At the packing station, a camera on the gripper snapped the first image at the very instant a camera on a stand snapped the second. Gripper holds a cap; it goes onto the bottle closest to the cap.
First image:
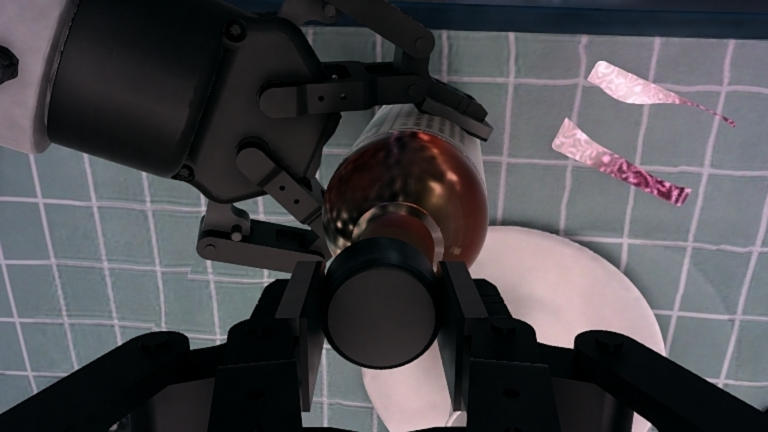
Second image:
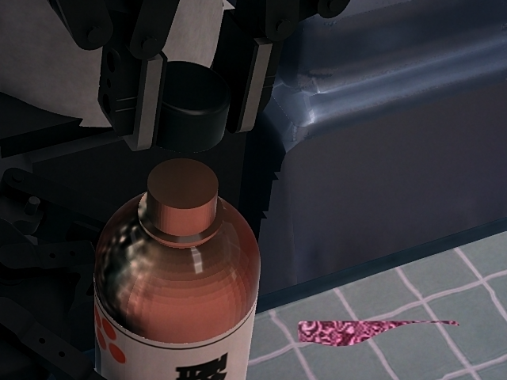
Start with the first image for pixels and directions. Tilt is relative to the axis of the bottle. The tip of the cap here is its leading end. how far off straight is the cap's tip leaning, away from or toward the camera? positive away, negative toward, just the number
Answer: +3°
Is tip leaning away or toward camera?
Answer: away
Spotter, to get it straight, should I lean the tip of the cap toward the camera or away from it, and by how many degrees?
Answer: Toward the camera, 3°
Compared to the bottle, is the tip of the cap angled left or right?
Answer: Left.
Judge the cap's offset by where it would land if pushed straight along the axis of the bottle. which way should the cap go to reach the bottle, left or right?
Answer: right
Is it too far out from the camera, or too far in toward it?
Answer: Too far in toward the camera, 4 mm.
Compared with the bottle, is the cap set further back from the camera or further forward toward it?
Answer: Further forward
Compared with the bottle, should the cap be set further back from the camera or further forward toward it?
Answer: Further back
